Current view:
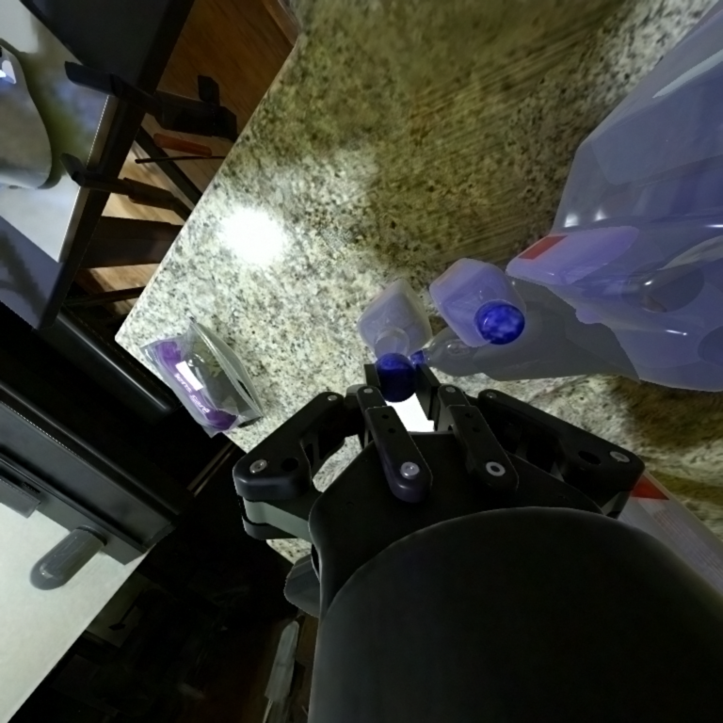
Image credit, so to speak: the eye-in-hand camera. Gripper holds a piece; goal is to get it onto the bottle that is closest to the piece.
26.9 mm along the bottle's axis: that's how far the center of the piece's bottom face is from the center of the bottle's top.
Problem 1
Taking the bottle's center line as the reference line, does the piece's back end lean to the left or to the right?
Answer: Right
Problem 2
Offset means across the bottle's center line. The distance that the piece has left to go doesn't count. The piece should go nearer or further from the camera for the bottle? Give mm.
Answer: Nearer, 5.2 mm.
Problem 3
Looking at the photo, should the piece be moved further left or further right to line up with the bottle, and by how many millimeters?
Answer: Further left, 3.6 mm
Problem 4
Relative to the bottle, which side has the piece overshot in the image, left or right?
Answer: Right
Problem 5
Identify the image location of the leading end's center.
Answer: (392, 372)
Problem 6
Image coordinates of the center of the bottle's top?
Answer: (390, 351)
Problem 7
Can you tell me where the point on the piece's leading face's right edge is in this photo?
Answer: (413, 373)
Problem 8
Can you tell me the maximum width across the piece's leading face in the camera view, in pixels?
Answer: 43
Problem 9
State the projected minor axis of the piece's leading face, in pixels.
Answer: 38
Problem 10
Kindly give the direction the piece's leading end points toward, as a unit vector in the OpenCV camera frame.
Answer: [-0.03, -0.39, 0.92]
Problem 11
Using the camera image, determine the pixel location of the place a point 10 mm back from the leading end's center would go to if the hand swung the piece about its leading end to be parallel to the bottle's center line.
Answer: (391, 379)
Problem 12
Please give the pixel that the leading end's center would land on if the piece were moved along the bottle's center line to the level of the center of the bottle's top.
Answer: (394, 357)
